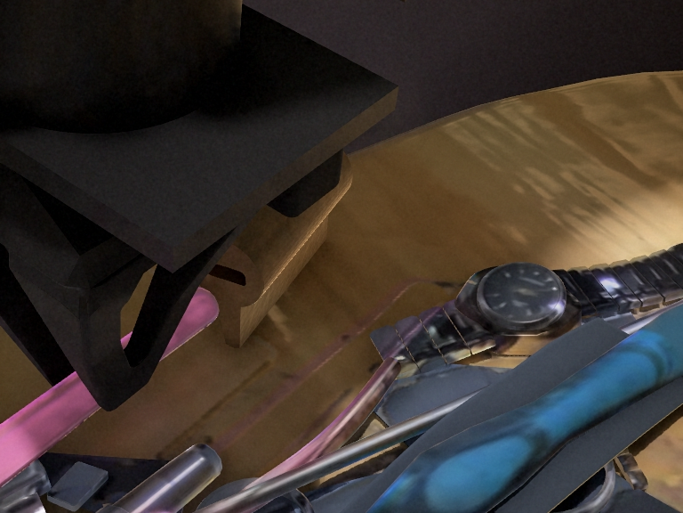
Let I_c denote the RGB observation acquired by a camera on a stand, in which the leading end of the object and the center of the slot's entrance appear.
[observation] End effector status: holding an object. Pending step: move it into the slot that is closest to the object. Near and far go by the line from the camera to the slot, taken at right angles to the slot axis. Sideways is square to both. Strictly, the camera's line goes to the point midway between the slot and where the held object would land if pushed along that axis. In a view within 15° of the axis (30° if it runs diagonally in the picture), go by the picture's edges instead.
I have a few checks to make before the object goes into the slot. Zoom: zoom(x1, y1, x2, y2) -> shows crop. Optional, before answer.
zoom(160, 240, 270, 350)
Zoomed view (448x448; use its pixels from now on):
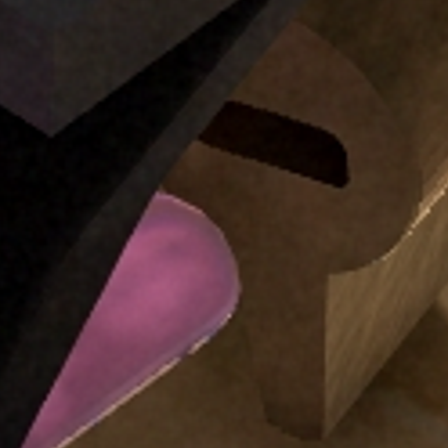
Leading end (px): [213, 232]
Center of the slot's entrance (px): [264, 136]
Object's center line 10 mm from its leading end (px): [110, 307]
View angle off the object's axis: 55°
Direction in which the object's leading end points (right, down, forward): [0.60, -0.46, 0.65]
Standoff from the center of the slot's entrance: 10 mm
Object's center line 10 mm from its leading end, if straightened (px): [135, 324]
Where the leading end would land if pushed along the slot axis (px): [287, 145]
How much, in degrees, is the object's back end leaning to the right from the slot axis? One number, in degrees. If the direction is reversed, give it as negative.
-11
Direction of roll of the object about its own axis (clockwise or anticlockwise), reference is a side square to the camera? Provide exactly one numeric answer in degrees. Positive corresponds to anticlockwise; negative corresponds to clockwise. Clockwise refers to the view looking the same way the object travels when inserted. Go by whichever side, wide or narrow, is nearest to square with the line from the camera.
8
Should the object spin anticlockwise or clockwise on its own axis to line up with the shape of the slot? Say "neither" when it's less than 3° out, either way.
Anticlockwise
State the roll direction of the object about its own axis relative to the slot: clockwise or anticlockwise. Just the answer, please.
Clockwise
